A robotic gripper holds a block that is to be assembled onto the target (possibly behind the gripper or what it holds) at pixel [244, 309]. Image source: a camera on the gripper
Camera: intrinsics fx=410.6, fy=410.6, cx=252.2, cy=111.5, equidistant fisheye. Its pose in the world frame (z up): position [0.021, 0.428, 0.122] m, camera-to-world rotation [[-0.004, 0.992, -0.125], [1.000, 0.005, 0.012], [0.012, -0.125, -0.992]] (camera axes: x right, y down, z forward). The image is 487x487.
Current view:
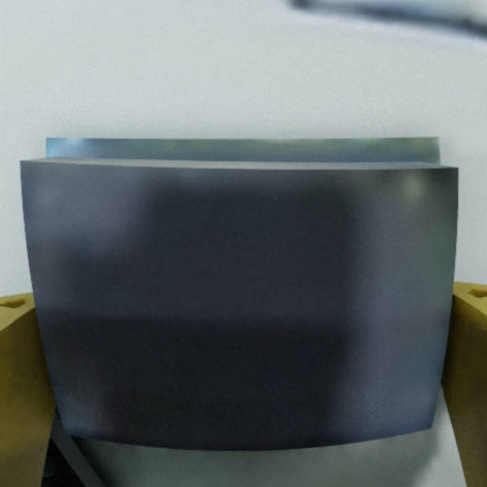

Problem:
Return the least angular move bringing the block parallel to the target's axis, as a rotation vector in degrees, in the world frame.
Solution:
[1, -4, 0]
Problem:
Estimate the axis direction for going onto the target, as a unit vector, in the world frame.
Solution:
[0.00, 0.00, -1.00]
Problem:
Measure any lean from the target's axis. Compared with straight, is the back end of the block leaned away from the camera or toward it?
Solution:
Away from the camera
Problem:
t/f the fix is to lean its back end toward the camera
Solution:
true
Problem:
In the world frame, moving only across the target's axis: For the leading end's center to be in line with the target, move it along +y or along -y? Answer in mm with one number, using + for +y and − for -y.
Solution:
0.2
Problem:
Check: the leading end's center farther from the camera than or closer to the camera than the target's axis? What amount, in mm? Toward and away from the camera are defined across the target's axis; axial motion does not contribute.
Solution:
Closer, 9.2 mm
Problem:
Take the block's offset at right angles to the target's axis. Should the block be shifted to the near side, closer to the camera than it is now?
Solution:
No
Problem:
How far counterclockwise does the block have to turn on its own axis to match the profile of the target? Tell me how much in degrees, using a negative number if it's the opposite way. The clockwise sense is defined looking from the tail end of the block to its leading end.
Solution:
0.3
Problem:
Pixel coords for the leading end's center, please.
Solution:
(243, 295)
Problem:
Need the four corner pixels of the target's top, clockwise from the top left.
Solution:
(45, 137), (440, 132), (423, 423), (72, 427)
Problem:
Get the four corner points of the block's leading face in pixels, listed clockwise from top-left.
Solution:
(59, 156), (423, 153), (404, 389), (84, 392)
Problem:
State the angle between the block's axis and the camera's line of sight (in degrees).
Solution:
22.6 deg
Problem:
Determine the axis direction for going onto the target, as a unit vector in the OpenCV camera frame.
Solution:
[-0.01, 0.13, 0.99]
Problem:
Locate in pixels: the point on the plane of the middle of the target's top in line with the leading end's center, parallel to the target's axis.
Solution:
(243, 279)
